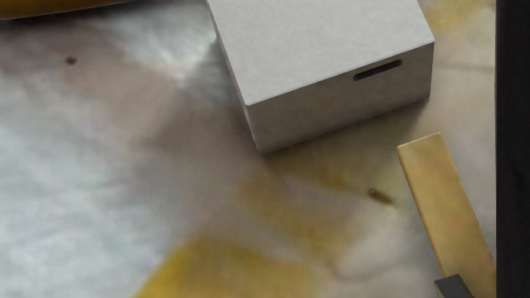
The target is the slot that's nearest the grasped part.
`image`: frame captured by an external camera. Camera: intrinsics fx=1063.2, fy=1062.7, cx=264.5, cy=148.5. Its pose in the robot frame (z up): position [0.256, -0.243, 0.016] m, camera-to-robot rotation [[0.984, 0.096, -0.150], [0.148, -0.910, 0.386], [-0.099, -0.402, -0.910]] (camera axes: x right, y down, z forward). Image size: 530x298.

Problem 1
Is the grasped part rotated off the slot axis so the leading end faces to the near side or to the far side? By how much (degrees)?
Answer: Near side, 5°
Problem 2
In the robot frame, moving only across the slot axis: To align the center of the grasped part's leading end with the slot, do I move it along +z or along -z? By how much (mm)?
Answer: +z, 4.7 mm
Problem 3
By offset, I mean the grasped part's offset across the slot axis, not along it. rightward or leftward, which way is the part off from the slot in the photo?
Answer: rightward
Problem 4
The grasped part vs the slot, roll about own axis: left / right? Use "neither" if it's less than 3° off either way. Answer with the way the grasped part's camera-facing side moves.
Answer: neither
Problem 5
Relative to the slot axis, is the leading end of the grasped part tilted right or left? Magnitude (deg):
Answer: Right, 2°
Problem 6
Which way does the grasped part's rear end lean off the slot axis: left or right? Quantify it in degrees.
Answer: Left, 2°
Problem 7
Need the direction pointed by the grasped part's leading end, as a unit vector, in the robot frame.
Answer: [-0.43, 0.90, 0.09]
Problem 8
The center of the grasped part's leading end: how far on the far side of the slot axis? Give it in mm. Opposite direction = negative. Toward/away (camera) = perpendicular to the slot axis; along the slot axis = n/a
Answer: 5.3
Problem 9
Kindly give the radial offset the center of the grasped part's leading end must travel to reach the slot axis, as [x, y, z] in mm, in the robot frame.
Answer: [-3.0, -1.5, 4.7]
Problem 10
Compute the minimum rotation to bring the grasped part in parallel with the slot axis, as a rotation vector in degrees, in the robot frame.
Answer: [-5, -2, 1]
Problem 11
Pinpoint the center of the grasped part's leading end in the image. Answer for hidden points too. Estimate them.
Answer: [417, 139]
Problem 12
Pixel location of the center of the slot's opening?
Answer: [377, 70]
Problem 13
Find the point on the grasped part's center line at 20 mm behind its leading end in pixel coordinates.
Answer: [443, 204]
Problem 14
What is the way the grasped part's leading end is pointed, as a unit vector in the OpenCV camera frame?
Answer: [-0.30, -0.89, 0.33]
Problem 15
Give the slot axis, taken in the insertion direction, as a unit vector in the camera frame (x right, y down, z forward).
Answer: [-0.31, -0.86, 0.41]
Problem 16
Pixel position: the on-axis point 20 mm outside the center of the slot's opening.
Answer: [403, 130]
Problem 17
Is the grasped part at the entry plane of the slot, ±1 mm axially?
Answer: No
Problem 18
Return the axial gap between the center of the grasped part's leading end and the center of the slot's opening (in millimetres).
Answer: 22.0 mm
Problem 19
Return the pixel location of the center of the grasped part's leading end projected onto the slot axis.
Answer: [406, 136]
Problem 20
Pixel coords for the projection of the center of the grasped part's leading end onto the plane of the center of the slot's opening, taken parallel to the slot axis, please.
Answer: [388, 74]
